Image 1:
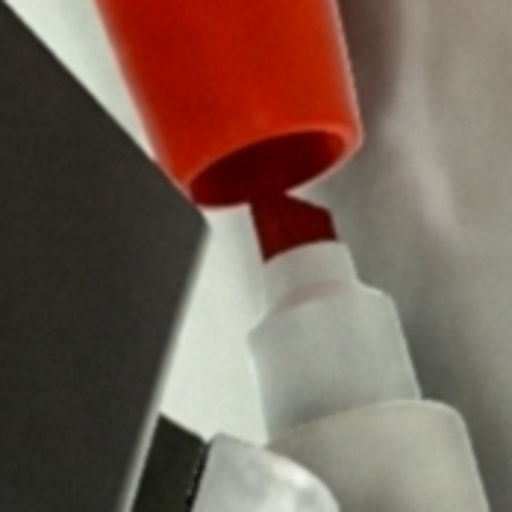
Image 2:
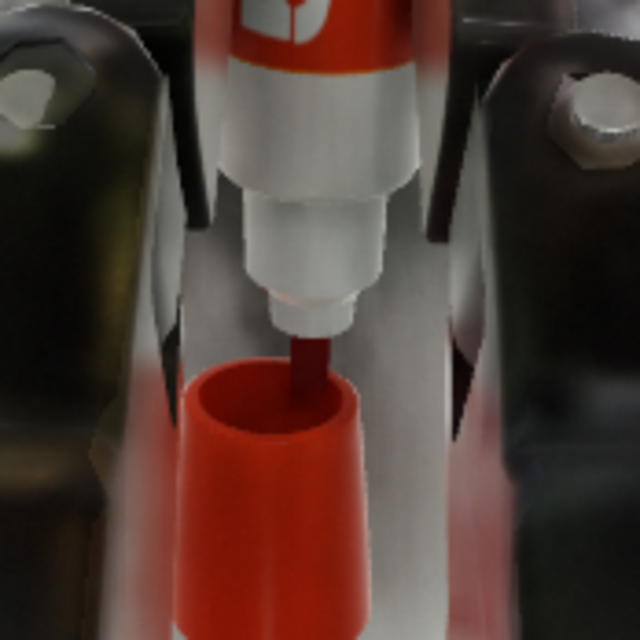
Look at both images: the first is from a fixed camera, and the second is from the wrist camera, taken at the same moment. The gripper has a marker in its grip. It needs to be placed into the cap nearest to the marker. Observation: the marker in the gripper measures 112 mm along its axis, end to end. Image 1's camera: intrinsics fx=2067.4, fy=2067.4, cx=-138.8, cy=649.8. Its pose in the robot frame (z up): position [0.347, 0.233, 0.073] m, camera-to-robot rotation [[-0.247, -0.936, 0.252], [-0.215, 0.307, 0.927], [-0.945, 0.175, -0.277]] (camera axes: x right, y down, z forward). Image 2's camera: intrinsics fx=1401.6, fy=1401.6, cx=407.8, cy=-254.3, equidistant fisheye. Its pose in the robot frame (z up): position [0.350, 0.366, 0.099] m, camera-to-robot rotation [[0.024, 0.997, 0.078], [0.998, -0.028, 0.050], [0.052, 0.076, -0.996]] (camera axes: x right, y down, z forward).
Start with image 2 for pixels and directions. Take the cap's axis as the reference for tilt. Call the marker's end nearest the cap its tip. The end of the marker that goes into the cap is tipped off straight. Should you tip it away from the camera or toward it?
toward

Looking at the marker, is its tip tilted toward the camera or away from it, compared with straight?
away

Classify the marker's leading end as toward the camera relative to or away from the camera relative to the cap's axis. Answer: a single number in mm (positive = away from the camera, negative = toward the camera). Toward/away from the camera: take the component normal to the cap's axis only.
2.0

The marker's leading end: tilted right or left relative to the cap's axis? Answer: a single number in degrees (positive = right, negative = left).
0
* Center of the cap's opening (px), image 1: (265, 169)
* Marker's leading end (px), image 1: (274, 193)
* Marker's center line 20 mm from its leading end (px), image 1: (337, 439)
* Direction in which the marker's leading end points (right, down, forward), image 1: [-0.20, -0.96, 0.20]
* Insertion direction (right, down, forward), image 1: [-0.23, -0.95, 0.19]
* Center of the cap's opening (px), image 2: (270, 396)
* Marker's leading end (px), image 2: (309, 379)
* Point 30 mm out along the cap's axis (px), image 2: (276, 61)
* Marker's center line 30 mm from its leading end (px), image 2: (320, 52)
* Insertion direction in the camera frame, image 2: [-0.04, 1.00, 0.08]
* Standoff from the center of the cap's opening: 0.6 mm
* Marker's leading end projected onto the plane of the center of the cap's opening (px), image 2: (309, 386)
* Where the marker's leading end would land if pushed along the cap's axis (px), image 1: (272, 185)

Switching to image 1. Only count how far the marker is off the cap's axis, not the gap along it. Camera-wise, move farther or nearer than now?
Nearer
